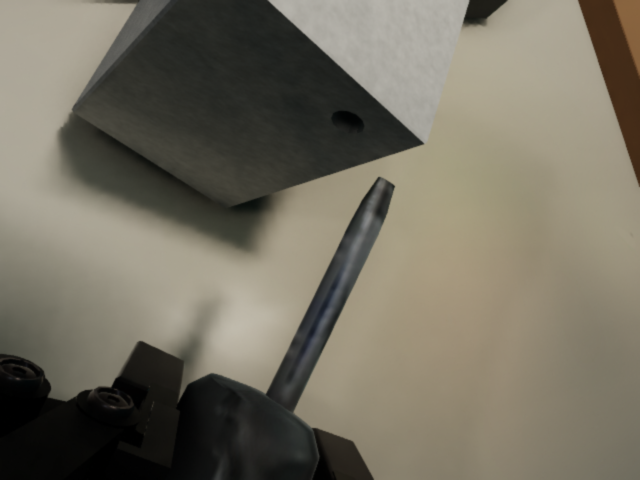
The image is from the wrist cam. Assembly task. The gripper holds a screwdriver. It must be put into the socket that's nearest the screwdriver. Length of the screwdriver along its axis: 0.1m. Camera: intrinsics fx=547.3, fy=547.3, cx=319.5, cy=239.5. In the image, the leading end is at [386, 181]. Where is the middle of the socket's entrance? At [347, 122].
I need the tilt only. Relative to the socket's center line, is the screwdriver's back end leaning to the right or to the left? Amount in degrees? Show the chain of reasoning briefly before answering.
Leading end at [386, 181]
30 mm back along its center line: [306, 345]
If it were straight, that would be at [332, 351]
The difference has a component of 25.2 px to the left
At about 6.57 px/mm, that's 25.2 / 6.57 = 3.8 mm
Its back end leans asin(3.8 / 30) = 7° that way, so its leading end points to the right
Final answer: Left, 7 degrees
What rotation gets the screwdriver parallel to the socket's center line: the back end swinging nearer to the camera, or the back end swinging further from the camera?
Nearer
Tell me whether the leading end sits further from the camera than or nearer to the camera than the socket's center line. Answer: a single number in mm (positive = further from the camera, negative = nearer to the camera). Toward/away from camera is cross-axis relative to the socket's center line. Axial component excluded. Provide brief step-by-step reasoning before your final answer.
Leading end at [386, 181], socket at [347, 122]
Gap along the axis ≈ 11.2 mm
Pushed straight in, it lands at [403, 128]
Its miss has a component of 12.2 px nearer to the camera
Scale that way ≈ 3.32 px/mm
Offset = 12.2 / 3.32 = 3.7 mm
Final answer: -3.7
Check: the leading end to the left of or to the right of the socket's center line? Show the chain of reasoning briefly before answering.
Leading end at [386, 181], socket at [347, 122]
Gap along the axis ≈ 11.2 mm
Pushed straight in, it lands at [403, 128]
Its miss has a component of 55.1 px to the right
Scale that way ≈ 5.61 px/mm
Offset = 55.1 / 5.61 = 9.8 mm
Final answer: Right
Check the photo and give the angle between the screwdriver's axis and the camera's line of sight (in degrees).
72 degrees
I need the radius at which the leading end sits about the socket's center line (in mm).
10.5 mm
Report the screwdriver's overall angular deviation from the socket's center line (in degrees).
14 degrees
